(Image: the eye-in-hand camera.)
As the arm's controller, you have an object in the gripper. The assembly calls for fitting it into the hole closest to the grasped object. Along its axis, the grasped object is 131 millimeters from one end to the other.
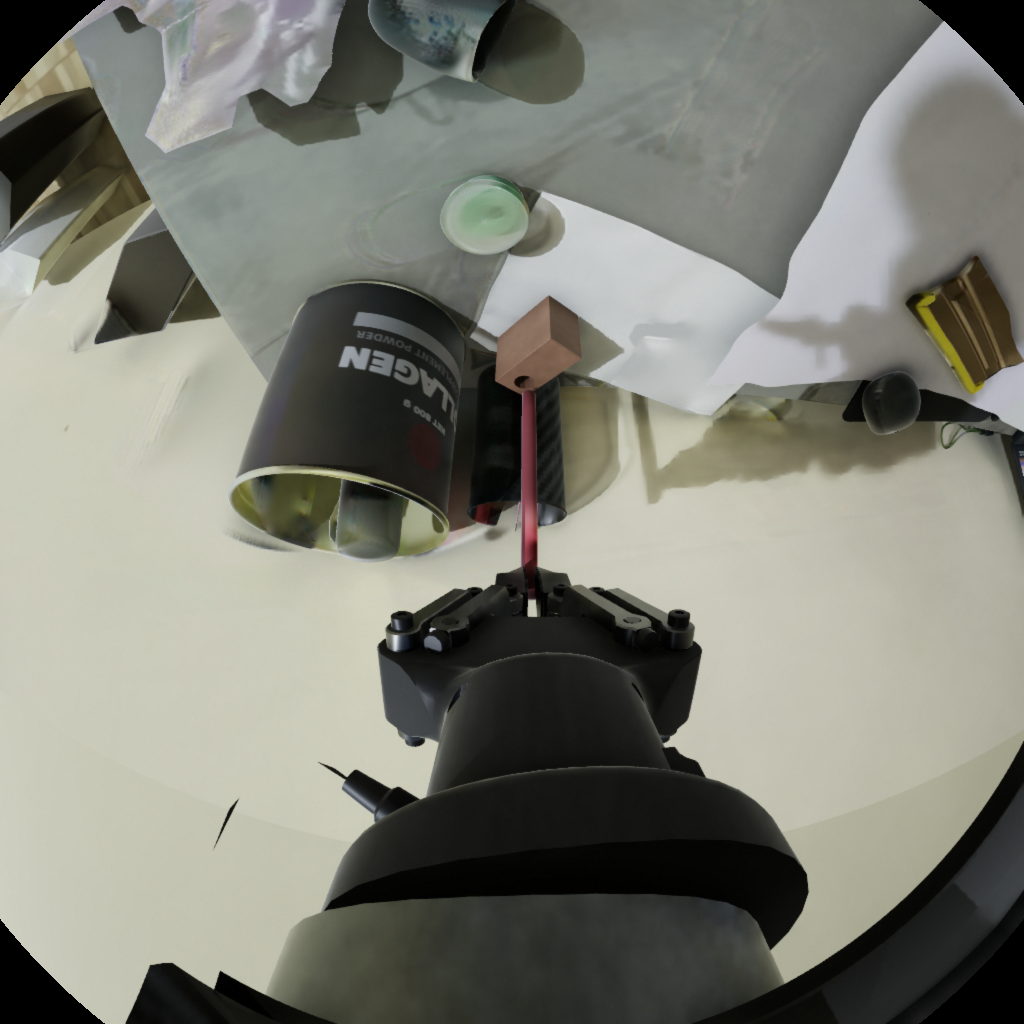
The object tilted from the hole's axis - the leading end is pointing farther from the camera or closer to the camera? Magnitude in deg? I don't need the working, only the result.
1 deg farther

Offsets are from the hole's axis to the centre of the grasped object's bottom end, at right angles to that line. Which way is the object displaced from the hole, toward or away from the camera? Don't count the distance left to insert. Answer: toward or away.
away

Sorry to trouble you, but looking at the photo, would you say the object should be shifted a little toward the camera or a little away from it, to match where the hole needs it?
toward

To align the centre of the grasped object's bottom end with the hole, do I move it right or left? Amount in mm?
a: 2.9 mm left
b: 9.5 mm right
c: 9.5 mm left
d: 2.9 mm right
a
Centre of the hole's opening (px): x=524, y=382
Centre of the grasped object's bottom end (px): x=528, y=393
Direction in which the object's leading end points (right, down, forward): [0.01, -0.91, 0.41]
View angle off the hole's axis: 50 deg
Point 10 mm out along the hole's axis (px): x=524, y=394

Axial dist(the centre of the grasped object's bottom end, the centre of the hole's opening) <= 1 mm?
No
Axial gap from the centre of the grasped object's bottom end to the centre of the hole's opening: 6.7 mm
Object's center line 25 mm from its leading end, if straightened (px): x=528, y=425
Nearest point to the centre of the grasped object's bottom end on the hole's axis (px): x=524, y=390
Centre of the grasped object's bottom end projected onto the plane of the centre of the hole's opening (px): x=528, y=385
